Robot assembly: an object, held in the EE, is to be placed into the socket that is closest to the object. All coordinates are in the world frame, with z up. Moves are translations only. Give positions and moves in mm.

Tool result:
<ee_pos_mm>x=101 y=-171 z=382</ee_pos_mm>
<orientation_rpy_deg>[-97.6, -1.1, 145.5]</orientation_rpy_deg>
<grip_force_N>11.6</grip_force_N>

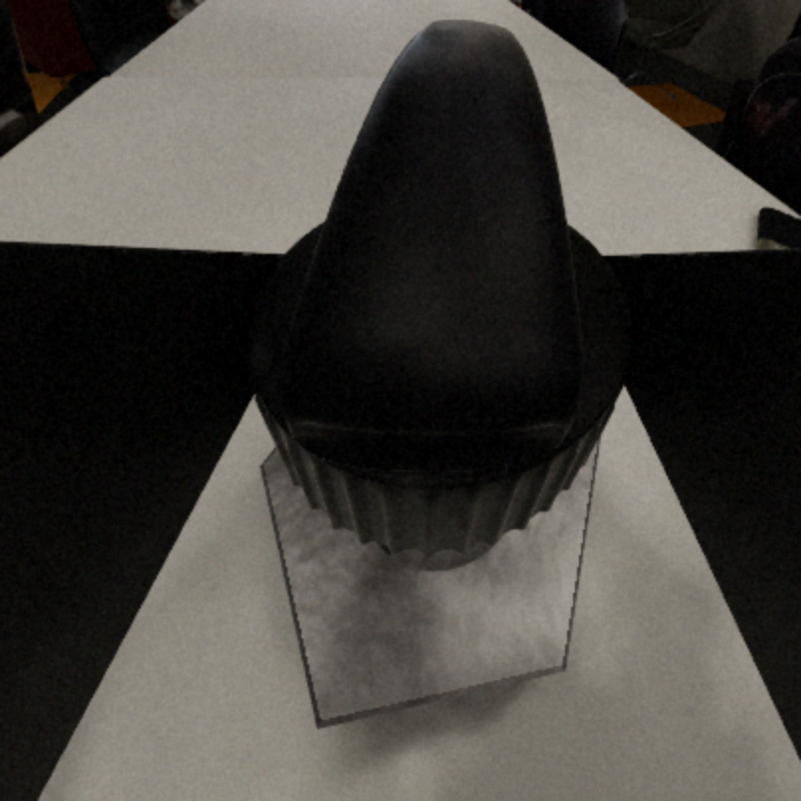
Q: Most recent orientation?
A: [-97.6, -1.1, 145.5]
